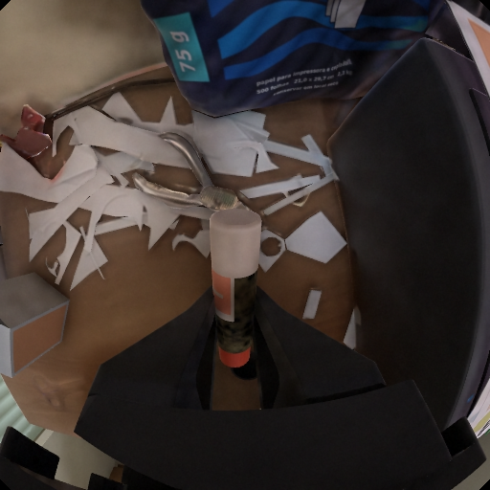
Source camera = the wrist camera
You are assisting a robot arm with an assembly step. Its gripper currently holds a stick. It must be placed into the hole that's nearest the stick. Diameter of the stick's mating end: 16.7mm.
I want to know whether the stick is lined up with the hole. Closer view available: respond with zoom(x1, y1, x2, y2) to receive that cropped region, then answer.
zoom(140, 250, 320, 430)
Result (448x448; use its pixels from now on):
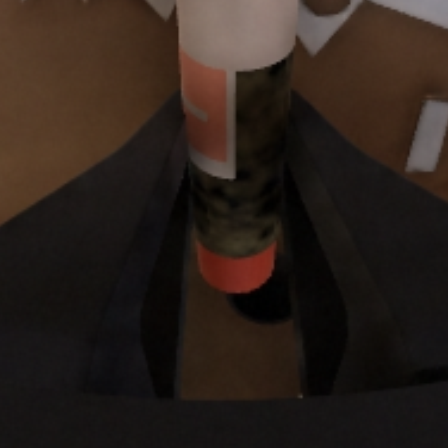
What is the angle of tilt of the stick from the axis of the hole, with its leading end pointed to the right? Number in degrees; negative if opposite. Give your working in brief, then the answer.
Leading end at [236, 264]
50 mm back along its center line: [236, 95]
If it were straight, that would be at [236, 108]
The difference has a component of 0.9 px to the left
At about 6.04 px/mm, that's 0.9 / 6.04 = 0.1 mm
Its rear end leans asin(0.1 / 50) = 0° that way
Final answer: 0
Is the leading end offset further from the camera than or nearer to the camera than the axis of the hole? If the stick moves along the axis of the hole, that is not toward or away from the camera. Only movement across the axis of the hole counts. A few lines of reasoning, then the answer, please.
Leading end at [236, 264], hole at [268, 286]
Gap along the axis ≈ 21.8 mm
Pushed straight in, it lands at [236, 305]
Its miss has a component of 20.0 px nearer to the camera
Scale that way ≈ 3.32 px/mm
Offset = 20.0 / 3.32 = 6.0 mm
Final answer: Nearer
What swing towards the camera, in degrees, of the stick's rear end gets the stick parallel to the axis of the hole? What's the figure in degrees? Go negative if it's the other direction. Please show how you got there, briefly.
Leading end at [236, 264]
50 mm back along its center line: [236, 95]
If it were straight, that would be at [236, 108]
The difference has a component of 14.0 px further from the camera
At about 4.16 px/mm, that's 14.0 / 4.16 = 3.4 mm
Its rear end leans asin(3.4 / 50) = 4° that way, so its leading end points nearer to the camera
Final answer: 4
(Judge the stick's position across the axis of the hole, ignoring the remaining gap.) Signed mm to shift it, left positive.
-7.9 mm
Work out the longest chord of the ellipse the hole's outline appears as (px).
78
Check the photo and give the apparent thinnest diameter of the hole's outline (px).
66
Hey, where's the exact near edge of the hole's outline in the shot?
[267, 321]
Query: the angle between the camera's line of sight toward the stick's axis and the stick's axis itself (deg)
34
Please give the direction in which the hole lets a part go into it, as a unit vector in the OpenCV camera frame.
[-0.03, 0.84, 0.54]
